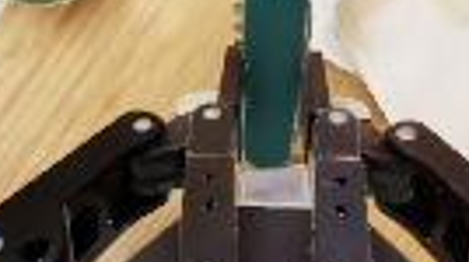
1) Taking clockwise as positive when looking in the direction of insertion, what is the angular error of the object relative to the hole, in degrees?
12.3°
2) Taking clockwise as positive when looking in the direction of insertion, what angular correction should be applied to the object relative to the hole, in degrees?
-12.3°
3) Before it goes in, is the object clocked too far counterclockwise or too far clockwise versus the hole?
clockwise
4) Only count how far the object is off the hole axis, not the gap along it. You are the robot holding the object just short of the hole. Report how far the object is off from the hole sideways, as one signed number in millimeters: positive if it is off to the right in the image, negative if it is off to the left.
-4 mm
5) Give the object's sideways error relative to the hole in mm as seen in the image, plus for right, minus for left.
-4 mm
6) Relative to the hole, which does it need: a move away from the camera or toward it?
toward
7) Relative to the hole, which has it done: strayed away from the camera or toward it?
away
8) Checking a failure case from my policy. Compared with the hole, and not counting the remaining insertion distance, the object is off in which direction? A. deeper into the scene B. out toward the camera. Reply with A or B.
A
